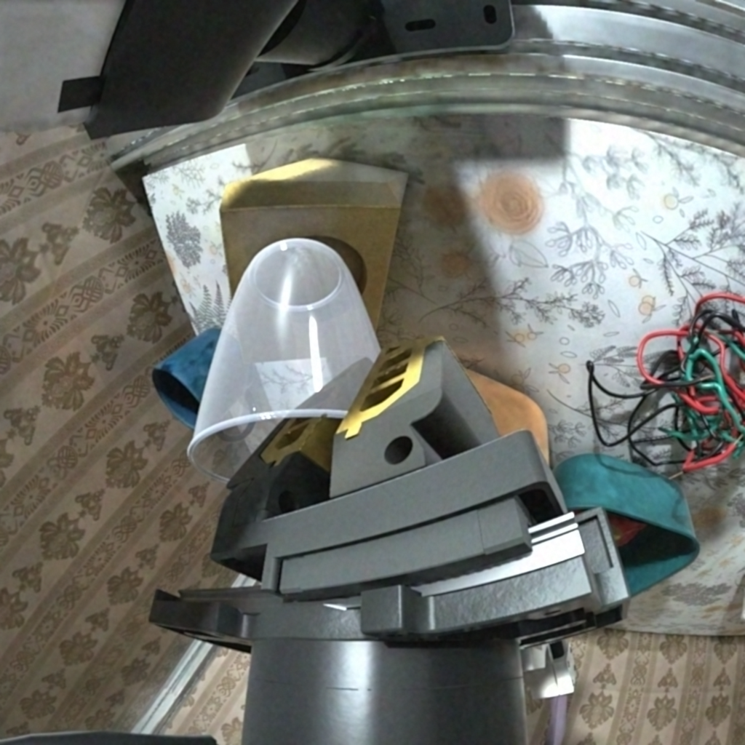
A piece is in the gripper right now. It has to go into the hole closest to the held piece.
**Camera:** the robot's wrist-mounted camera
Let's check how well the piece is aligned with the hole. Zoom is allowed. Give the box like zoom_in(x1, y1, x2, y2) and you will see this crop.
zoom_in(160, 150, 450, 440)
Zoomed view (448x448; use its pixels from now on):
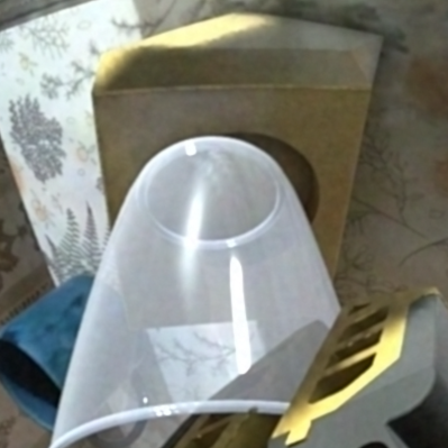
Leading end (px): (211, 195)
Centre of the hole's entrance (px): (235, 205)
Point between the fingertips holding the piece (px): (346, 328)
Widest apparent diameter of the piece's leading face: 151 px
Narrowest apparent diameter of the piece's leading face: 110 px
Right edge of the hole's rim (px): (320, 195)
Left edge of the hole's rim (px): (150, 217)
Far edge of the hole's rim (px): (242, 266)
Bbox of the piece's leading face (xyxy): [135, 134, 286, 245]
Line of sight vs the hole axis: 38°
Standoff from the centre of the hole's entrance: 4 mm
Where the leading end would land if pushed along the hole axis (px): (210, 187)
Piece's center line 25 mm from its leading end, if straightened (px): (216, 245)

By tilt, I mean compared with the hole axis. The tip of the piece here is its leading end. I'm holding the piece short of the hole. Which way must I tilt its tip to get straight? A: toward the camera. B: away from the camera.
B

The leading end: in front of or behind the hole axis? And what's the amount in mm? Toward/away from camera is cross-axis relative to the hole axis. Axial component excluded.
In front, 9 mm

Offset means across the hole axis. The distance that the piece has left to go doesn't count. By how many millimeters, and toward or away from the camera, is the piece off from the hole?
9 mm toward the camera.

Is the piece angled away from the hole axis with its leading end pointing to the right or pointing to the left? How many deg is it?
Right, 4°

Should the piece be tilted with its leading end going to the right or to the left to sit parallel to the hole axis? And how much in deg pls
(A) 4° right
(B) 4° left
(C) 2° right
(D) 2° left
B
